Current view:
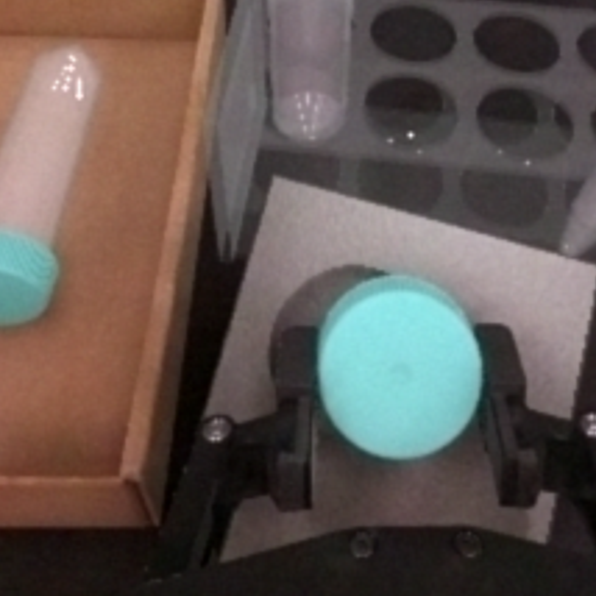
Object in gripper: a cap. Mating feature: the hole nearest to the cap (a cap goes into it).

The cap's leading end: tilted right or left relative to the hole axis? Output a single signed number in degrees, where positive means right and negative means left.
1

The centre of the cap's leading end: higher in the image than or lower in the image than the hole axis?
Higher

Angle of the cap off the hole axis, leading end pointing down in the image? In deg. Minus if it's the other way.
-7
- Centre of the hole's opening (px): (353, 353)
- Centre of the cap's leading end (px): (396, 356)
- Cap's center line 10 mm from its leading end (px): (399, 370)
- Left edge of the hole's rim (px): (268, 353)
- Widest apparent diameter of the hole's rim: 180 px
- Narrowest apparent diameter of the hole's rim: 169 px
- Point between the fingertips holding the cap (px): (396, 368)
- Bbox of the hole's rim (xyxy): [268, 265, 438, 445]
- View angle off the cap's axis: 16°
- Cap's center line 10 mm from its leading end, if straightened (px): (400, 364)
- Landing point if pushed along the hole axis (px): (391, 348)
